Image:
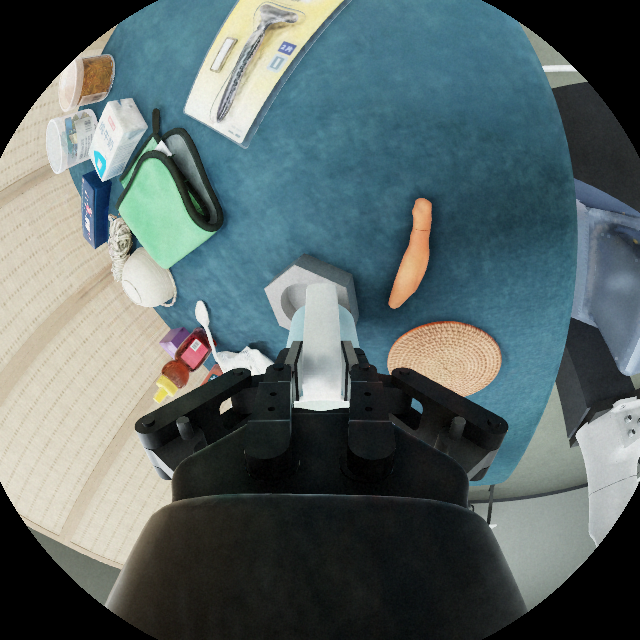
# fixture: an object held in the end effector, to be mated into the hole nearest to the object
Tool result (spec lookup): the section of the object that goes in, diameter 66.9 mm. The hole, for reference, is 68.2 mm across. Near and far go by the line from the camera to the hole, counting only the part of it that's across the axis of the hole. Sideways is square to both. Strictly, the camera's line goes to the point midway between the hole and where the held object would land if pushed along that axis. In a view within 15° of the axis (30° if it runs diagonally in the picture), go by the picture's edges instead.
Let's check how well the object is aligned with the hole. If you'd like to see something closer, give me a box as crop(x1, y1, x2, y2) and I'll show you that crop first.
crop(180, 250, 400, 470)
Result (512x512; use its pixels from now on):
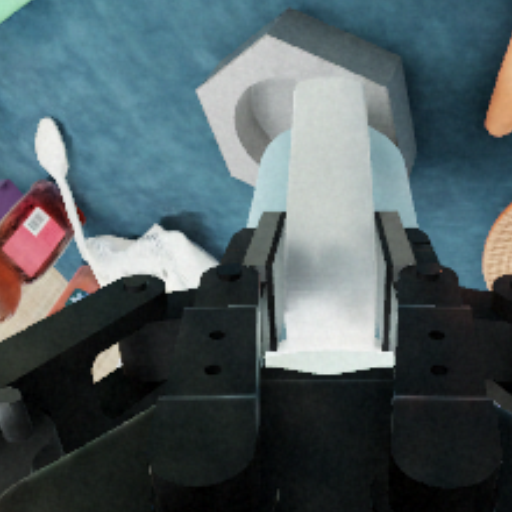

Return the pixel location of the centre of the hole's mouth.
(298, 138)

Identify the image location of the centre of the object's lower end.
(332, 169)

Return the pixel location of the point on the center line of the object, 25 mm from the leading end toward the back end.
(332, 213)

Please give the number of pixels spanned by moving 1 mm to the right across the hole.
2.1

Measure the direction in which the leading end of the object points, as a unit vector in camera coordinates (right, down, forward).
[0.01, -0.73, 0.68]

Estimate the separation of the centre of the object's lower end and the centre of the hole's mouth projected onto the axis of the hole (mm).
15.4

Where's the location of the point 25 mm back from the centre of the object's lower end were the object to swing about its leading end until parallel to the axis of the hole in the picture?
(313, 208)

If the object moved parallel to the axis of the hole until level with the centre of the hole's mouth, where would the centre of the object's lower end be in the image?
(342, 147)

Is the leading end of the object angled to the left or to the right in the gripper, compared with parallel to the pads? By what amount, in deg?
0°

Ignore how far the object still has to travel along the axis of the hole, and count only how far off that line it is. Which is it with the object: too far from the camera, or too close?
Too close to the camera, 8.3 mm.

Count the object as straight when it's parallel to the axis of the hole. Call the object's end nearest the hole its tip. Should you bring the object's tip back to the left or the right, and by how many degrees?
The right, 19°
